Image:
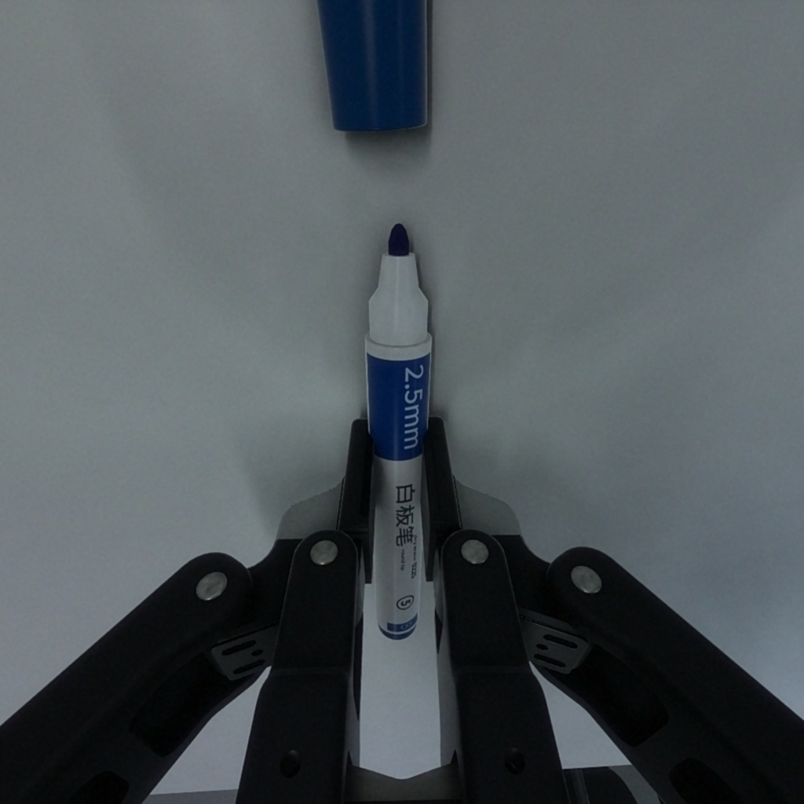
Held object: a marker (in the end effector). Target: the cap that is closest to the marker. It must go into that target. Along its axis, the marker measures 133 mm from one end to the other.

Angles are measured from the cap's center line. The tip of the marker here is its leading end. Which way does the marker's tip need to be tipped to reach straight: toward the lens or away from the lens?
Toward the lens, by 10°.
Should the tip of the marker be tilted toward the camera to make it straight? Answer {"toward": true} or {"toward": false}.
{"toward": true}
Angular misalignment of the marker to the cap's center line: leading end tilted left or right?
Right
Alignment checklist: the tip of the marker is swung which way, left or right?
right
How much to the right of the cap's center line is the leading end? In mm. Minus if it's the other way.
3
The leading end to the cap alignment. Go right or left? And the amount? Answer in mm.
Left, 3 mm
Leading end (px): [398, 223]
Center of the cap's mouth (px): [380, 126]
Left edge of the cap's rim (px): [340, 129]
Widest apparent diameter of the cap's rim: 80 px
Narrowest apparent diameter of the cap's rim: 7 px
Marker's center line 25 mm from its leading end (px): [398, 339]
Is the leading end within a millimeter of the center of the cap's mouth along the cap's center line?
No
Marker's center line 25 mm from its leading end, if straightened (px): [403, 331]
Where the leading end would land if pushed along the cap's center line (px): [394, 124]
